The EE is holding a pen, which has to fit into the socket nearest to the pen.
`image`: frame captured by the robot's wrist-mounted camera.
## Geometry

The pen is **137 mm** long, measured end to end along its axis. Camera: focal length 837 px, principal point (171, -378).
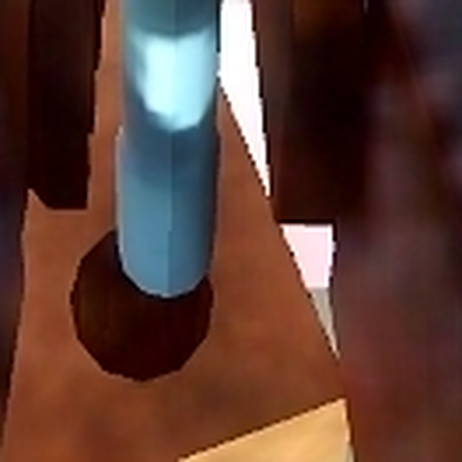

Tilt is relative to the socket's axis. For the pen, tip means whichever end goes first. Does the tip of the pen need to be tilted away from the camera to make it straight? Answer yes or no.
no
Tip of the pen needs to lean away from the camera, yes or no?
No
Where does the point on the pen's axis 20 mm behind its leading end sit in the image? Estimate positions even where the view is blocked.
(168, 133)
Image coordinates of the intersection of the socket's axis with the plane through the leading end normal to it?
(142, 270)
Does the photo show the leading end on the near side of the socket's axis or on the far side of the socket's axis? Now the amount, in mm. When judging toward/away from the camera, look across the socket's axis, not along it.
2.3 mm to the far side
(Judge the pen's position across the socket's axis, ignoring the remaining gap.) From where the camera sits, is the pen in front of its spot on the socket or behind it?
behind
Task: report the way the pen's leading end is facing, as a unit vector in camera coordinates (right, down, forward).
[-0.02, 0.92, 0.40]
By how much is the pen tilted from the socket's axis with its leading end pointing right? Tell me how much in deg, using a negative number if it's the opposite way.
1
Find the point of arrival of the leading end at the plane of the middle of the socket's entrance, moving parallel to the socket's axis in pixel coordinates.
(165, 274)
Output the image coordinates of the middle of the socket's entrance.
(142, 295)
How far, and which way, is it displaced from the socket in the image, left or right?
2.6 mm right
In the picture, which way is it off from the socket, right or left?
right
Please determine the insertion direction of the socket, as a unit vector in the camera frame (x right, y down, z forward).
[-0.03, 0.94, 0.35]
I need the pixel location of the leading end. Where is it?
(166, 250)
